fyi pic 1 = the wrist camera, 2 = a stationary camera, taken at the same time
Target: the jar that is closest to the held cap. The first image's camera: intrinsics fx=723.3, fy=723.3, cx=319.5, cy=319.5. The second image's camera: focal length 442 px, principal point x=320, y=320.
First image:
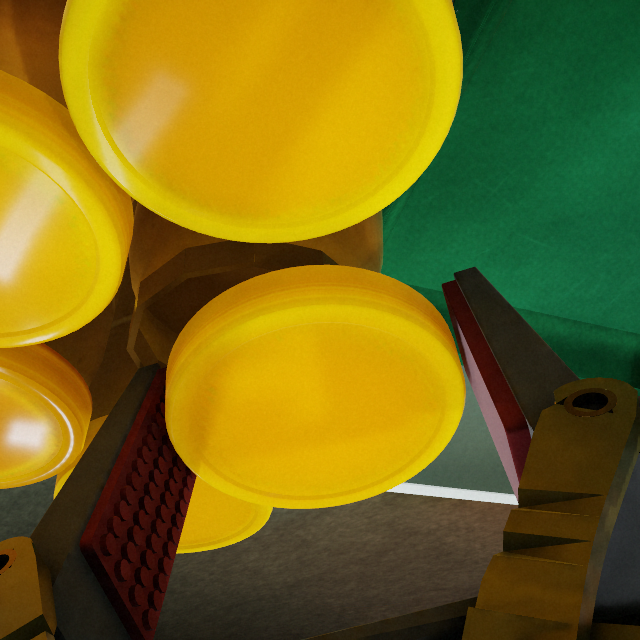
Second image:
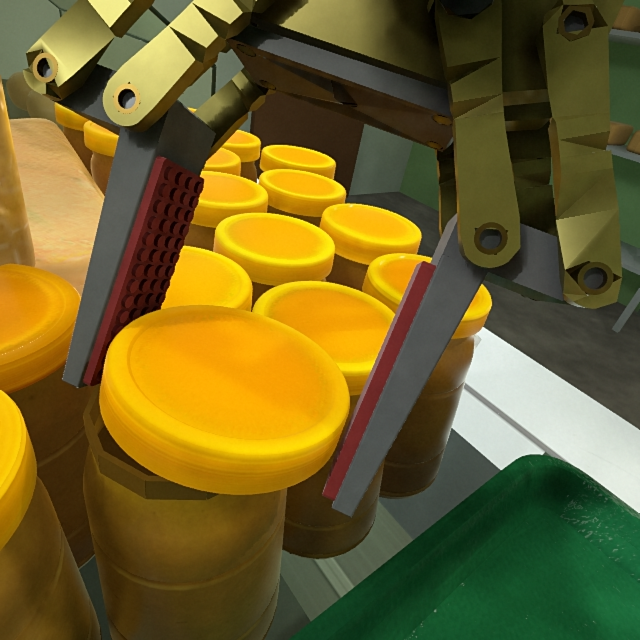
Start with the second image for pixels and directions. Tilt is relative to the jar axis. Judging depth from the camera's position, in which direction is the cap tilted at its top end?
Away from the camera's position
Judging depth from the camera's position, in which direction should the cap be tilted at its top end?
Toward the camera's position
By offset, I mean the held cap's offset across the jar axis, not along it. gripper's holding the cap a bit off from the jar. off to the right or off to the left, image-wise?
to the right
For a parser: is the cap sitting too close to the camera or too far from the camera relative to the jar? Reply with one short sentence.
It is too close to the camera.
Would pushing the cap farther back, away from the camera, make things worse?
No
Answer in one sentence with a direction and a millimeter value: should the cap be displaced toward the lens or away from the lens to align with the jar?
It should be displaced 8 mm away from the lens.
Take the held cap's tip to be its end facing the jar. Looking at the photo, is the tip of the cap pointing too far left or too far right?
It's pointing too far left.
